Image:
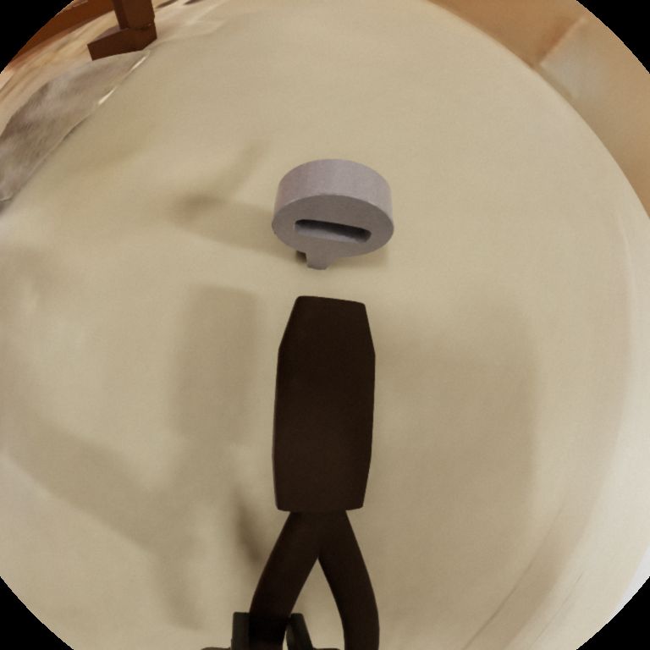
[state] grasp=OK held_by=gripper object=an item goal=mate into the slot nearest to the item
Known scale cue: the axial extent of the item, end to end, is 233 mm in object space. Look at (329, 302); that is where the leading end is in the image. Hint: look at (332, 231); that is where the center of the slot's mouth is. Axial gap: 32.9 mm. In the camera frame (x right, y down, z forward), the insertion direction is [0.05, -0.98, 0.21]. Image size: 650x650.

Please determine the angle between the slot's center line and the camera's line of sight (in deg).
59
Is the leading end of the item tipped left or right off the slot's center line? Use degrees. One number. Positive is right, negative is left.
-2
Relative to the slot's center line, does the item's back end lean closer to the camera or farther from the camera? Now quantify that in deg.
1° closer
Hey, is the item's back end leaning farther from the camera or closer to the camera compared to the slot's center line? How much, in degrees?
1° closer
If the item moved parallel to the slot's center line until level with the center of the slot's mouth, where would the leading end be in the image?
(332, 232)
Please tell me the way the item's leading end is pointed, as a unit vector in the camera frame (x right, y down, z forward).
[0.02, -0.97, 0.24]
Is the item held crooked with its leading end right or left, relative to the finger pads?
left
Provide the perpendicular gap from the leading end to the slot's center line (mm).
0.6
